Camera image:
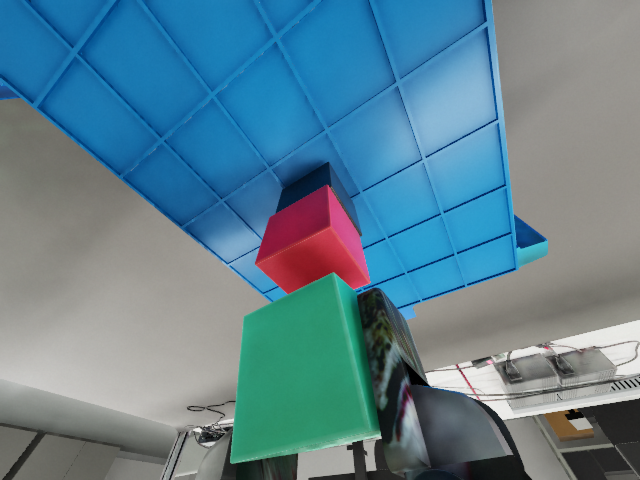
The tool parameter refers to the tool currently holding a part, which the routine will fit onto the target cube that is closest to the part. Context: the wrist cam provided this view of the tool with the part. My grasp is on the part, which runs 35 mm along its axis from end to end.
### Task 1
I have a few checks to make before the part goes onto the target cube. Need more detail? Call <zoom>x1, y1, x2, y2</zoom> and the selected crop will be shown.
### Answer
<zoom>170, 130, 520, 480</zoom>
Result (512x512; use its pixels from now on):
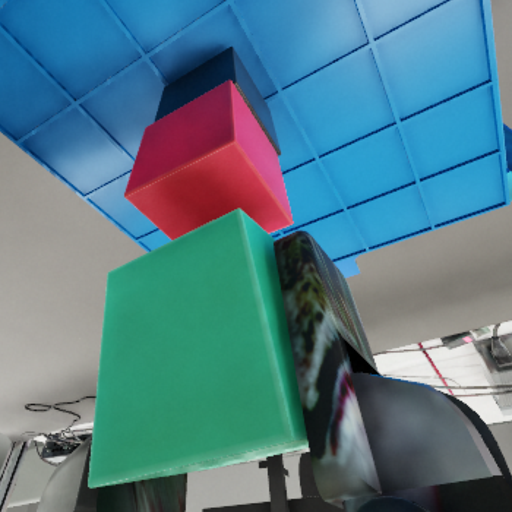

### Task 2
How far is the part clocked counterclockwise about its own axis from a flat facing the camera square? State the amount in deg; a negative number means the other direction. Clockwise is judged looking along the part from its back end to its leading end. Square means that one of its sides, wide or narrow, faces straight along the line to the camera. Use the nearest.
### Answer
30

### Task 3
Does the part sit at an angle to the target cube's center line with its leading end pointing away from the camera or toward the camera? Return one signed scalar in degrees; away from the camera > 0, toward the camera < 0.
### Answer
-8

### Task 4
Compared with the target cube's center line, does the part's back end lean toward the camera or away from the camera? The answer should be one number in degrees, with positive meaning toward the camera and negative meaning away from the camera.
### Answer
-8

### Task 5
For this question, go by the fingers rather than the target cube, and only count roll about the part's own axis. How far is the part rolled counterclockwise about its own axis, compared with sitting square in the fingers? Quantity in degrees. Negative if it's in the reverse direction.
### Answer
-1

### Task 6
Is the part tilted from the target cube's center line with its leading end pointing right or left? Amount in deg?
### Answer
Left, 8°

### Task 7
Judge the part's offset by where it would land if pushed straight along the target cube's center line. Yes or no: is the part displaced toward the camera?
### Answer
No

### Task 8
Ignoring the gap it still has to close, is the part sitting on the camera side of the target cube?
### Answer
No
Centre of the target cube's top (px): x=211, y=211
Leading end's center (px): x=213, y=267
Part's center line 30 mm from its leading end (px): x=235, y=422
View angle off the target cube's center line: 46°
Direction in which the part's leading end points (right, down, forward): [-0.15, -0.71, 0.69]
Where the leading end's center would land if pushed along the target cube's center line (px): x=213, y=216
